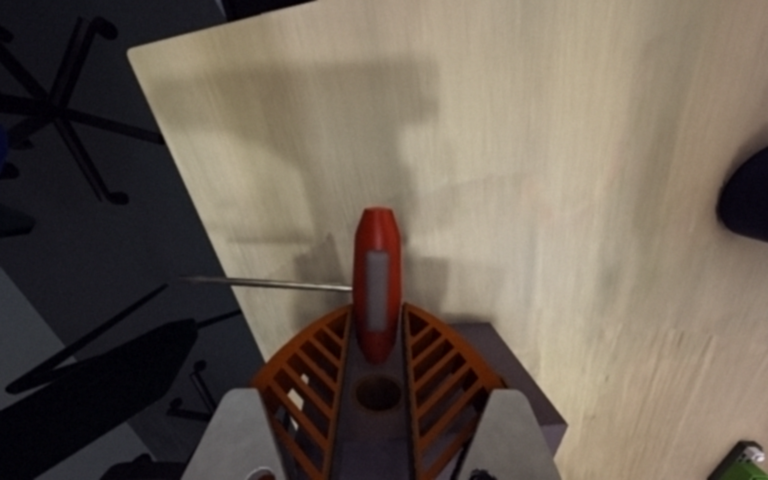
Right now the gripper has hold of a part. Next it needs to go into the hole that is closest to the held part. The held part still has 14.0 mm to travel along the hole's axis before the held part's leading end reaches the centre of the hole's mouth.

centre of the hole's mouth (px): (378, 392)
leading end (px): (376, 359)
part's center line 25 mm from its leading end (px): (376, 321)
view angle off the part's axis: 44 degrees
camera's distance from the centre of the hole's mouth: 15.1 cm
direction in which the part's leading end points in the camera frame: [-0.02, 0.95, 0.32]
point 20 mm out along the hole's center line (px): (379, 364)
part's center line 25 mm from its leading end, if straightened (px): (377, 322)
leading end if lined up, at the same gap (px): (379, 373)
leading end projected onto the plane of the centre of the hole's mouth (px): (375, 378)

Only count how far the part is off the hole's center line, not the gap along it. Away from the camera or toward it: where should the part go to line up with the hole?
Toward it

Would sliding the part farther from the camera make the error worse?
Yes

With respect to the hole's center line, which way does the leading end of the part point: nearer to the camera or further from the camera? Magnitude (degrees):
nearer, 1 degree
